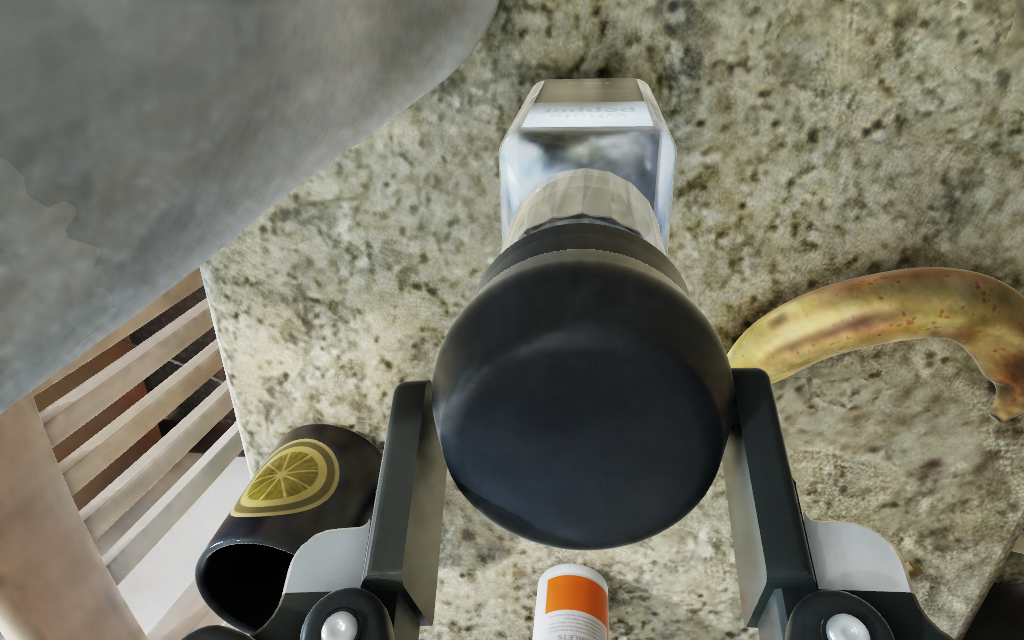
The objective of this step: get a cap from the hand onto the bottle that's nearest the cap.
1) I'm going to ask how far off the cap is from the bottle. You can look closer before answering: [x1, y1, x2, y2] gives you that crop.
[400, 130, 900, 630]
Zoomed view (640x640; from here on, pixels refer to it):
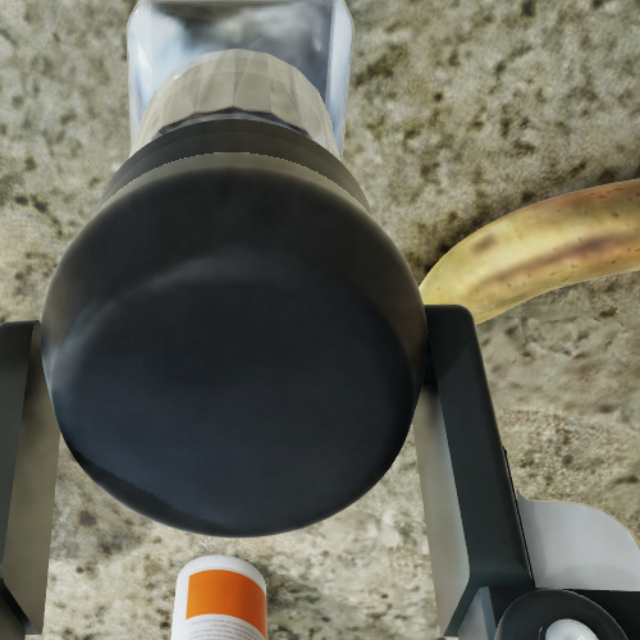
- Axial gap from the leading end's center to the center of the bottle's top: 18 mm
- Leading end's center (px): (230, 253)
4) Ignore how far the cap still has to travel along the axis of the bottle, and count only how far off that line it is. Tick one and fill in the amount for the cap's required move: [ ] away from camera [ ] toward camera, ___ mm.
Away from camera, 3 mm
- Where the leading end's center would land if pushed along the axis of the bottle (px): (232, 206)
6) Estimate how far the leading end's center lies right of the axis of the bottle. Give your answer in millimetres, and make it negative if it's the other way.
0
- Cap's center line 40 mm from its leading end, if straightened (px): (223, 408)
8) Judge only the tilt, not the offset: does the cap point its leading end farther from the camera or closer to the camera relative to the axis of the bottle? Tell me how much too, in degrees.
Farther, 1°
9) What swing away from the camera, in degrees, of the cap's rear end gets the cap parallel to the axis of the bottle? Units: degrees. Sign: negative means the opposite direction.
+1
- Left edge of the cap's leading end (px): (90, 247)
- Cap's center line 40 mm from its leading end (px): (228, 404)
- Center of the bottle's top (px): (230, 220)
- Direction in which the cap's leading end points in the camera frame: [0.10, -0.46, 0.88]
